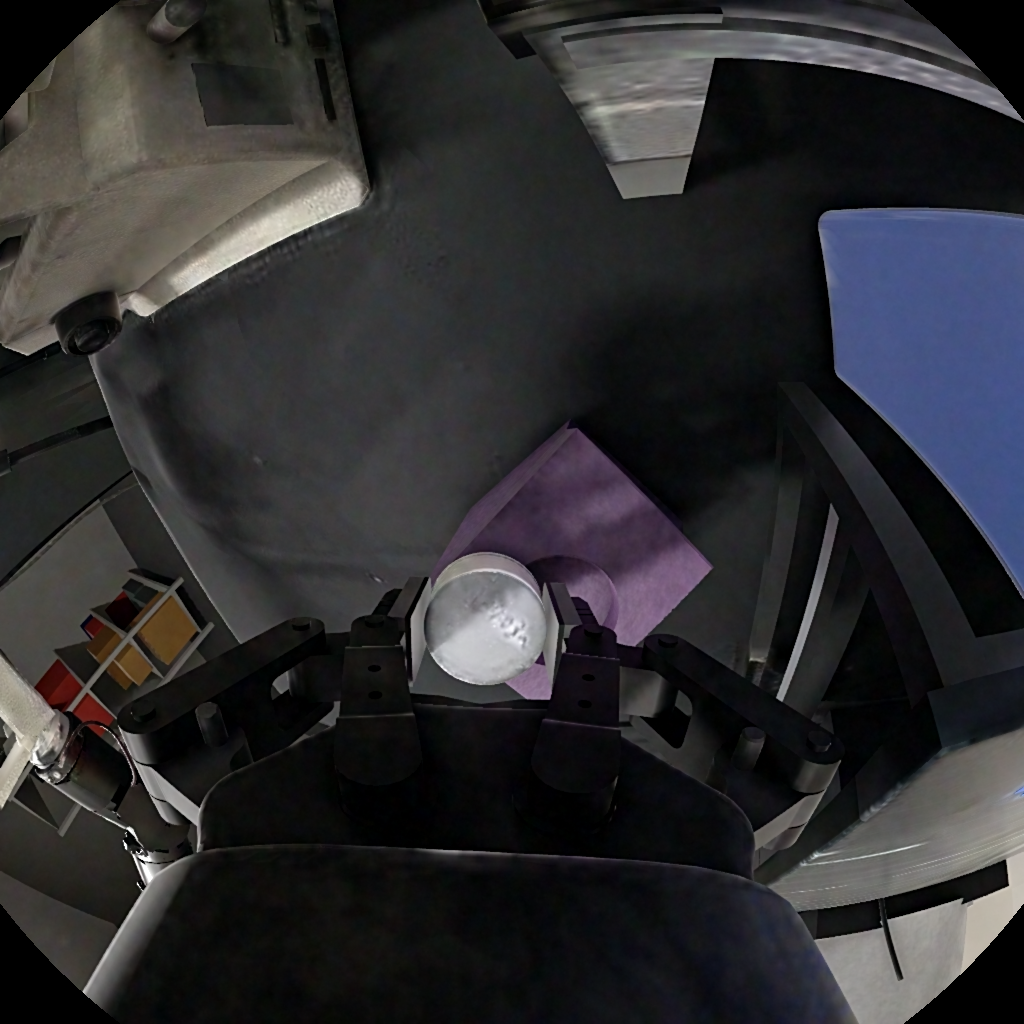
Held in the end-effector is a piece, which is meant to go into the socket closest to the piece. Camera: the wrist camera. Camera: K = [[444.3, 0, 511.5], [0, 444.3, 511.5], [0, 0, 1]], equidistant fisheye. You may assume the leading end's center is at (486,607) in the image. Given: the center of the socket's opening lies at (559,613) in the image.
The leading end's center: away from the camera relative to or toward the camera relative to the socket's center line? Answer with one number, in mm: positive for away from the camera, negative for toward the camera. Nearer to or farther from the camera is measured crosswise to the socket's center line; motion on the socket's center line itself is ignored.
-5

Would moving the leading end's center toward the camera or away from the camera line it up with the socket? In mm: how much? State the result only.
away, 5 mm

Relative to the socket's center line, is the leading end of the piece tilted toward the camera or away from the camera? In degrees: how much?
away, 3.5°

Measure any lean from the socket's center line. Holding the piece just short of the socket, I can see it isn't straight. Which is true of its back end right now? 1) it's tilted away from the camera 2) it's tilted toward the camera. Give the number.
2

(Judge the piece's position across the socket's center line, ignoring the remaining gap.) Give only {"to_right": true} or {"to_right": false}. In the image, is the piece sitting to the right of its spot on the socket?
{"to_right": false}

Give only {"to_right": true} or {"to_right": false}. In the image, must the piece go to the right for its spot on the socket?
{"to_right": true}

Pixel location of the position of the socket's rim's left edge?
(497,615)

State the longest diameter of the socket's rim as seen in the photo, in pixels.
122 px

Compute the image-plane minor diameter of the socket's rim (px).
110 px

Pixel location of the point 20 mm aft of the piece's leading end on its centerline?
(485,627)

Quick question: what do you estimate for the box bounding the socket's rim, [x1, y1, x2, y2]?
[497, 554, 618, 666]

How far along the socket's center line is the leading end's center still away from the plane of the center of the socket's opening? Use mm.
4 mm

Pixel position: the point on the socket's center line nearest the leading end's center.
(559,617)

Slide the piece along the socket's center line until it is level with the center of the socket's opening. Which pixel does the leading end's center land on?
(486,603)
